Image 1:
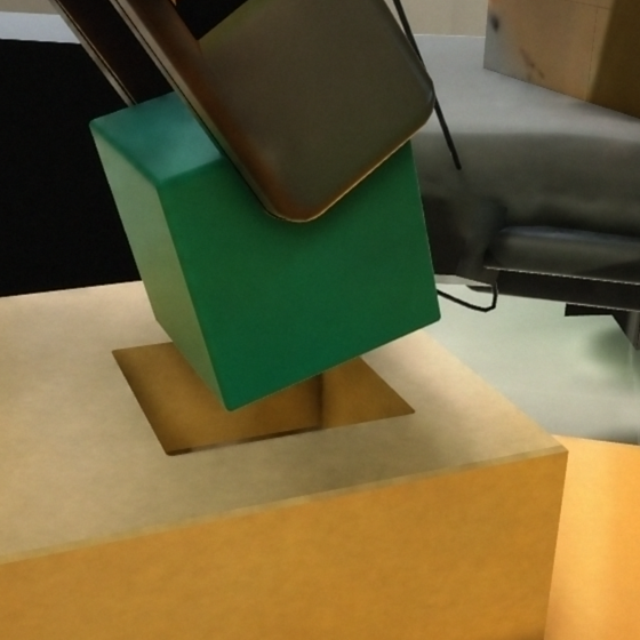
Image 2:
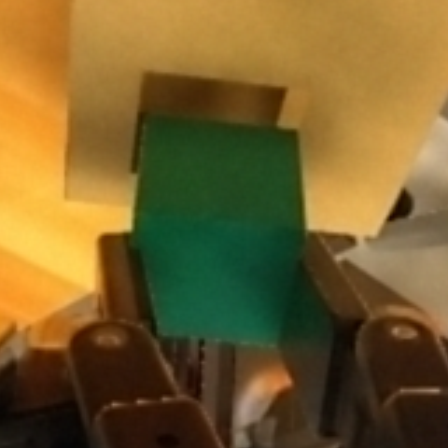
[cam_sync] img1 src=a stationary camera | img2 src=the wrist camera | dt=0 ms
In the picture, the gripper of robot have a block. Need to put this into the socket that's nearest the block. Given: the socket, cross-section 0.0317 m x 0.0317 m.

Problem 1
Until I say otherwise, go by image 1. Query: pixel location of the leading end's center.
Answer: (291, 321)

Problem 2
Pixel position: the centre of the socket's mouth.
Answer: (255, 379)

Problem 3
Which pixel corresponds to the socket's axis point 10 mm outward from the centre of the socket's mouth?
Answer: (254, 308)

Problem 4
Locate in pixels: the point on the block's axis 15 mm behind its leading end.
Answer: (264, 217)

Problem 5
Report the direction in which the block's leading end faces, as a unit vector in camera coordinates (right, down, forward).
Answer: [0.21, 0.82, 0.54]

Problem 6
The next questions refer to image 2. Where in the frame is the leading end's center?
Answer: (214, 180)

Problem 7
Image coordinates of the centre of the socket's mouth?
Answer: (215, 134)

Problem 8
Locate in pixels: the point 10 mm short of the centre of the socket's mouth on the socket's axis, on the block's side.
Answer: (214, 174)

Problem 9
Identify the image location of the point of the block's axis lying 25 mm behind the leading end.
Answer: (211, 267)

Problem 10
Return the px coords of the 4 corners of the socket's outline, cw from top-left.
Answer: (142, 70), (311, 90), (277, 191), (129, 174)

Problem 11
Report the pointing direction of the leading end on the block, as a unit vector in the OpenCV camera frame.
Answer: [0.17, -0.64, 0.75]

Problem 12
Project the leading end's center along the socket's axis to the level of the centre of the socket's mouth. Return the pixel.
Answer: (215, 152)

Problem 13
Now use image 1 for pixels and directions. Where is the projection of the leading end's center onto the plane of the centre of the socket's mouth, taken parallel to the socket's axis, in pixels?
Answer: (291, 371)

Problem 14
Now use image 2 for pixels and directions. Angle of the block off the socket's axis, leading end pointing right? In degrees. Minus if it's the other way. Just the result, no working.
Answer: 0

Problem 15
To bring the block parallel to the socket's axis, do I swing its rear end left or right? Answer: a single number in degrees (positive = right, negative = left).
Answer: 0

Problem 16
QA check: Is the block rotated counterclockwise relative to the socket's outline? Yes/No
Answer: Yes

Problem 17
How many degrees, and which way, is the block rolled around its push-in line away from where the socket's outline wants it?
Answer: 3° counterclockwise.

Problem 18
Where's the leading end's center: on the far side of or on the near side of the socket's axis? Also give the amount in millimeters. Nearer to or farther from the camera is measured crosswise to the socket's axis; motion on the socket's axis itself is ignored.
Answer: Far side, 5 mm

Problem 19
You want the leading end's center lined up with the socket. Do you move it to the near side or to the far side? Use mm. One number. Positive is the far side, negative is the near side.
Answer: -5

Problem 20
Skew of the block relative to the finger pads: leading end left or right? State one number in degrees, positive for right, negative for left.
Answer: 9

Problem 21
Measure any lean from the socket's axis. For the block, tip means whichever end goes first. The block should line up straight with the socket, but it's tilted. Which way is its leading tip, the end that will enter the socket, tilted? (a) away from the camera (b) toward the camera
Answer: a

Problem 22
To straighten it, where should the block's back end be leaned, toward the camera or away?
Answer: It should be leaned away from the camera.
